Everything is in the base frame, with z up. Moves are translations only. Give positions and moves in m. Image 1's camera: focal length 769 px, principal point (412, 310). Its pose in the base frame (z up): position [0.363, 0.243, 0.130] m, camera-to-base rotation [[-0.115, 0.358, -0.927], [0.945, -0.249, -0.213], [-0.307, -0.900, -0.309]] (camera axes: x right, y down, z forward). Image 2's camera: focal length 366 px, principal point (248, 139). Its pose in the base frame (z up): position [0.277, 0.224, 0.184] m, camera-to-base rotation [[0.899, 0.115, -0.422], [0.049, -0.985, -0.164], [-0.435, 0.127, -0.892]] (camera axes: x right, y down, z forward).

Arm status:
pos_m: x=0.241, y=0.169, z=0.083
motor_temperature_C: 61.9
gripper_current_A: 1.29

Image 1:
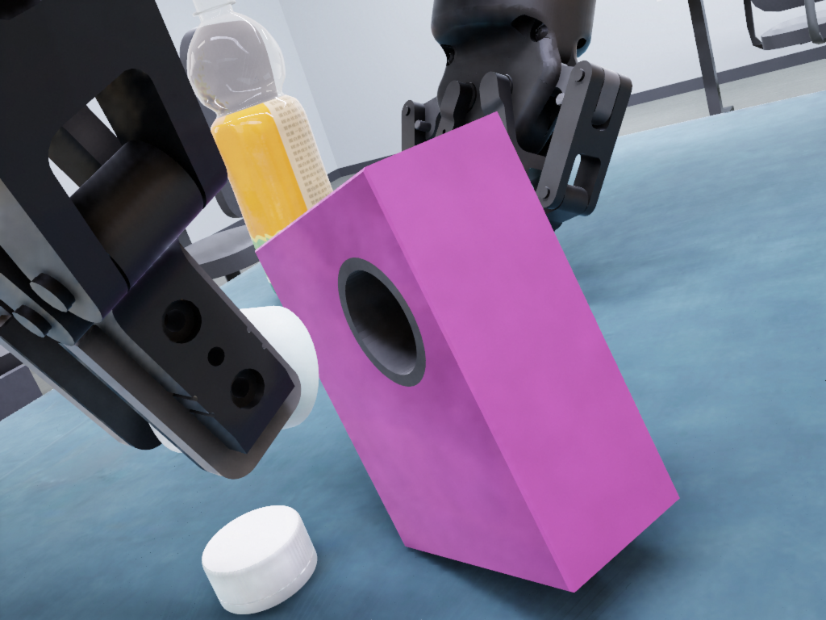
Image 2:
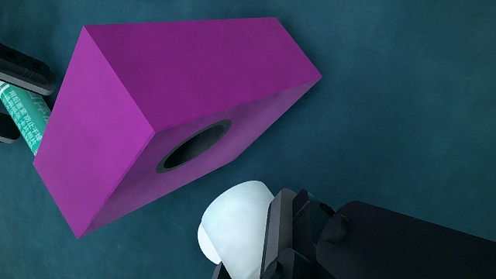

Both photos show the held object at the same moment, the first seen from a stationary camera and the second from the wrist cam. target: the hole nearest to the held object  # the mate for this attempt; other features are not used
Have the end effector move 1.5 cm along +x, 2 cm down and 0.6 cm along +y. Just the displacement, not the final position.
x=0.015, y=0.006, z=-0.020

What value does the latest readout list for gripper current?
1.29 A
